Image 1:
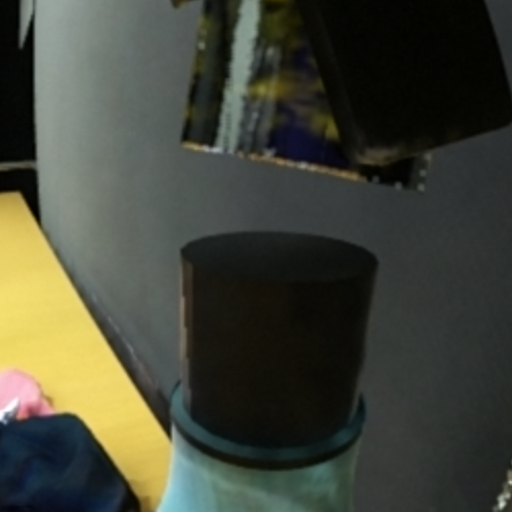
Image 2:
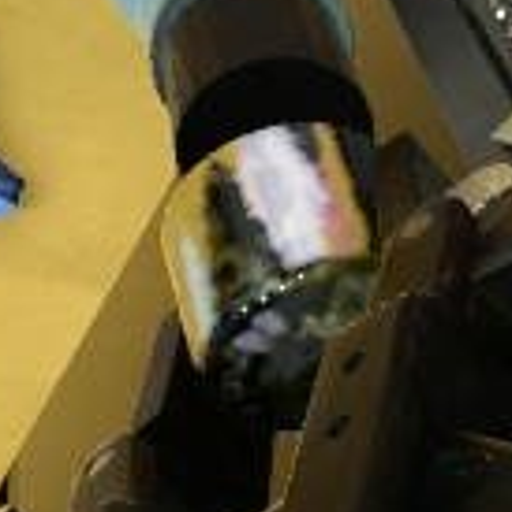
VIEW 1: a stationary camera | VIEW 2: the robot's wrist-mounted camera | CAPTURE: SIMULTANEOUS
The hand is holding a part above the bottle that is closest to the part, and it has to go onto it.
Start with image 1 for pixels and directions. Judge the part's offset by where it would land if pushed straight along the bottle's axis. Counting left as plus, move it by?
3 mm
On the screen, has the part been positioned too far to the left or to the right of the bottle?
It has been positioned too far to the right.
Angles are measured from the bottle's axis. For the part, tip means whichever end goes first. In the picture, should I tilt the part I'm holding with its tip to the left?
No
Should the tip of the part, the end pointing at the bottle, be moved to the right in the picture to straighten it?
Yes
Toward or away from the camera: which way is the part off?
Toward the camera
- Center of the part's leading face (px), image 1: (302, 168)
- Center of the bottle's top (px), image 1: (279, 250)
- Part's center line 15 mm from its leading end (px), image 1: (318, 75)
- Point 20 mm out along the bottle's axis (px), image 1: (282, 130)
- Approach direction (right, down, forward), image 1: [0.01, 0.96, 0.27]
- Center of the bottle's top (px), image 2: (275, 145)
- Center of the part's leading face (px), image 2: (282, 216)
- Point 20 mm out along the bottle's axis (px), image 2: (295, 217)
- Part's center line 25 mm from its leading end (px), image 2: (325, 334)
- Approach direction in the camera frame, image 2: [-0.17, -0.62, 0.76]
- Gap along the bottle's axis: 14 mm
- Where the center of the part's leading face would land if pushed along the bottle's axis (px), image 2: (269, 166)
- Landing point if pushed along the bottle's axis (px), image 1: (298, 255)
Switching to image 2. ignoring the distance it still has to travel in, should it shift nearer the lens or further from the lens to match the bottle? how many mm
nearer the lens, 4 mm
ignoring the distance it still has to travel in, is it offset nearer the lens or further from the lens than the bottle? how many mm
further from the lens, 4 mm
